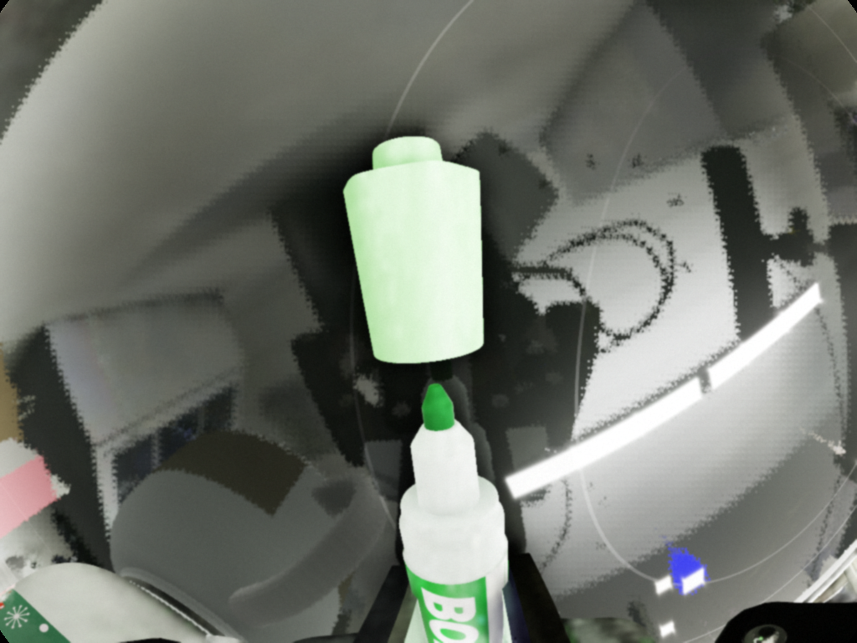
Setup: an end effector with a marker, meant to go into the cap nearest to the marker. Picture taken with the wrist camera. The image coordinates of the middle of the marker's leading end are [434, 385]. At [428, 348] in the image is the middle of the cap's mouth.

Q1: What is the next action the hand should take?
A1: It's lined up and straight, so guide it straight in.
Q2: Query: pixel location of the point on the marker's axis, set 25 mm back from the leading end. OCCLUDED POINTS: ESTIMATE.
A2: [452, 525]
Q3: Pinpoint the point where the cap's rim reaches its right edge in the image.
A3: [477, 342]
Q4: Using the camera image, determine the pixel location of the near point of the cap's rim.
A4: [429, 360]
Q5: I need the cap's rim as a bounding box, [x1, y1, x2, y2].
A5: [379, 337, 478, 361]
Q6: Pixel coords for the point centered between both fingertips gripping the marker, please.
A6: [463, 601]
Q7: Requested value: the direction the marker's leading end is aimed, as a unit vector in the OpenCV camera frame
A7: [-0.12, -0.98, -0.14]
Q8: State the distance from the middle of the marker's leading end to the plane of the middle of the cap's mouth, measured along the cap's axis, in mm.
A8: 5 mm
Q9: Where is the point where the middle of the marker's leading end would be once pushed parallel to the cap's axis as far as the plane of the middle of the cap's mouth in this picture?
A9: [430, 350]
